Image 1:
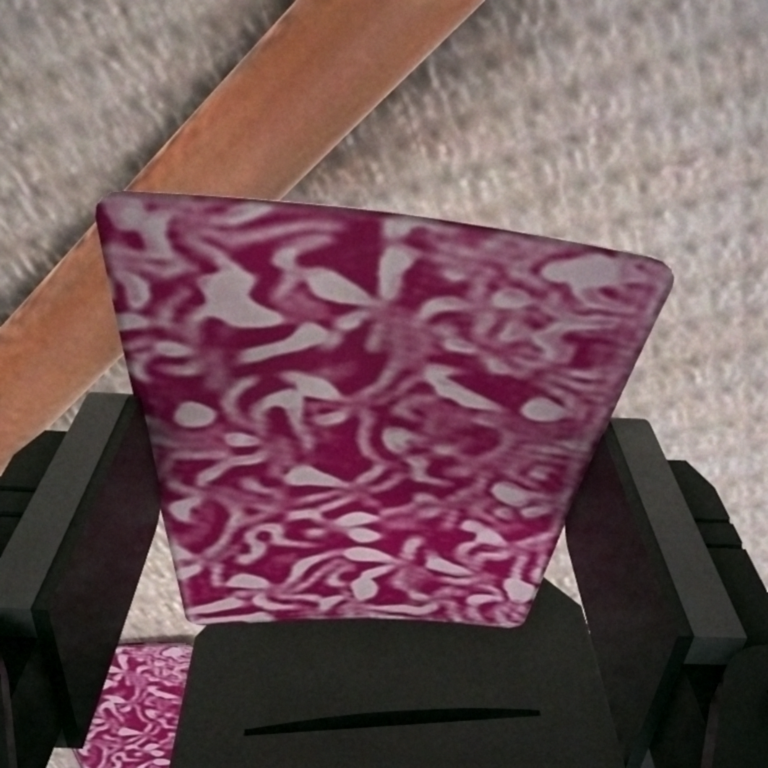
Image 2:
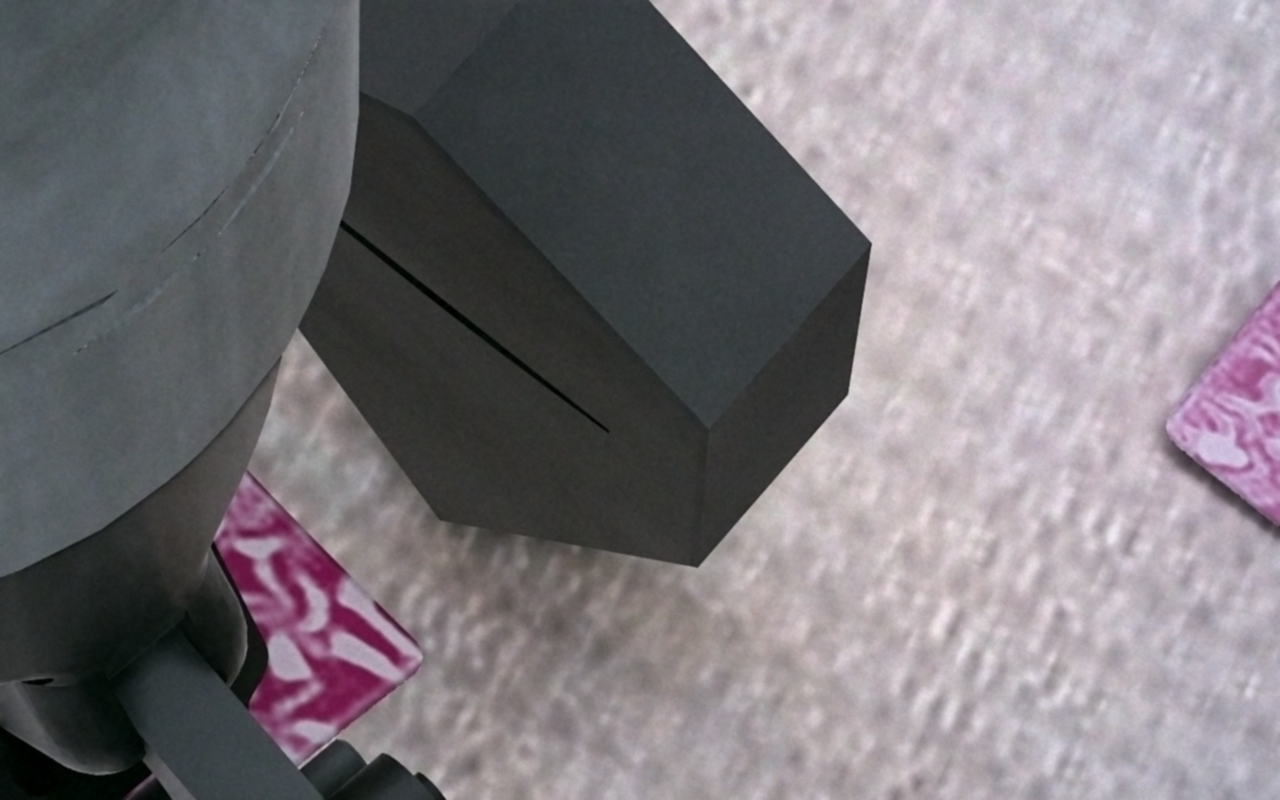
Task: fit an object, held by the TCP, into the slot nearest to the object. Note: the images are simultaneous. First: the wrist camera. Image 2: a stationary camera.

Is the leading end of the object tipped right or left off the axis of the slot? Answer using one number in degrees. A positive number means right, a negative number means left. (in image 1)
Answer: -6

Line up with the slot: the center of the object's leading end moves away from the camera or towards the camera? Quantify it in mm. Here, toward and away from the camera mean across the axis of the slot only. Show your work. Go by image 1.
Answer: Image 1: leading end at [358, 623], slot at [391, 718]
Image 2: leading end at [269, 485], slot at [422, 287]
Let g be the gap along the axis, d the offset away from image 1's camera, and s the offset to the right in image 1
s ≈ -3.6 mm
In image 1 it looks 16.1 mm out along the axis: 0.58 g + 0.82 d + 0.01 s = 16.1
In image 2 it looks 29.4 mm out along the axis: 0.96 g + 0.25 d + 0.09 s = 29.4
Solving: g = 31.7 mm, d = -2.7 mm
So: Away, 2.7 mm

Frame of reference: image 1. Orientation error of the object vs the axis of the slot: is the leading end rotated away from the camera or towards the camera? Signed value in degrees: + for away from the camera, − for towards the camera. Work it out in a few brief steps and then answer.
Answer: If it were straight, the object would be seen about 41° from end-on
It's seen about 27° from end-on
Its tail end leans 41 - 27 = 14° towards the camera, so its leading end points away from the camera
So: +14
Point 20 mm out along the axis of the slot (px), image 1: [382, 651]
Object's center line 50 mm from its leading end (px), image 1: [368, 445]
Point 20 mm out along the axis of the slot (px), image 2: [313, 406]
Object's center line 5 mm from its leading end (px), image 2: [238, 508]
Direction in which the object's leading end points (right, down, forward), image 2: [0.70, -0.53, 0.48]
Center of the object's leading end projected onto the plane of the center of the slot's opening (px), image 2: [442, 295]
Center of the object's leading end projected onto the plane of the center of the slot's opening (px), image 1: [374, 732]

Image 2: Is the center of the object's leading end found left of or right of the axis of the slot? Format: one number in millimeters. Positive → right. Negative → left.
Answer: +2.5

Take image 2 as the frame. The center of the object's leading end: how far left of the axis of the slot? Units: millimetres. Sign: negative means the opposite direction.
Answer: -2.5
